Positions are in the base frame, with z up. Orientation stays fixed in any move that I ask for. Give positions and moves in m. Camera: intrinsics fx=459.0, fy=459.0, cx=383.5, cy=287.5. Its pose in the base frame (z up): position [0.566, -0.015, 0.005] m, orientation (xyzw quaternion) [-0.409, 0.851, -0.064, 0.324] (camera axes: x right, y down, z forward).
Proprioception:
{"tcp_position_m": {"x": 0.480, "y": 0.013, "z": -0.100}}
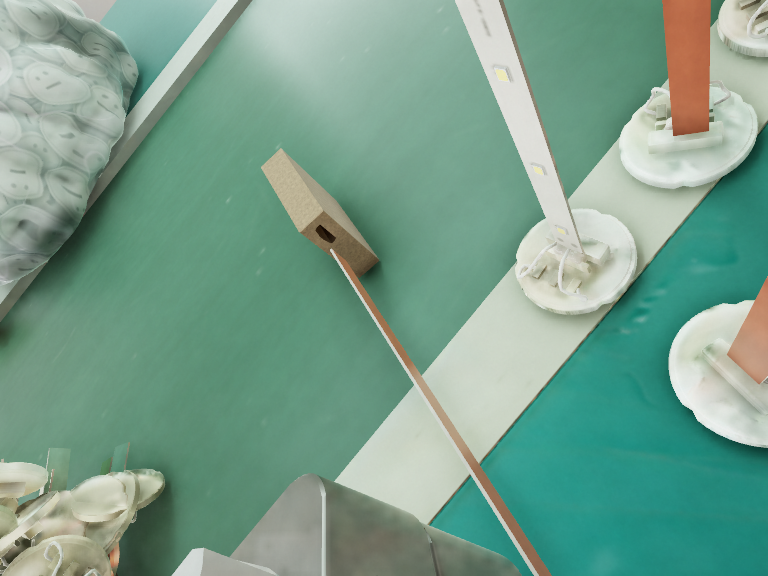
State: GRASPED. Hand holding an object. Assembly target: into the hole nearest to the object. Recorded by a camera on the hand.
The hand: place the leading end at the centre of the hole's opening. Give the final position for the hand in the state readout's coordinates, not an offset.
{"x": 0.497, "y": 0.014, "z": -0.103}
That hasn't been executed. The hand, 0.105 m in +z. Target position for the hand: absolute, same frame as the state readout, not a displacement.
{"x": 0.480, "y": 0.013, "z": 0.005}
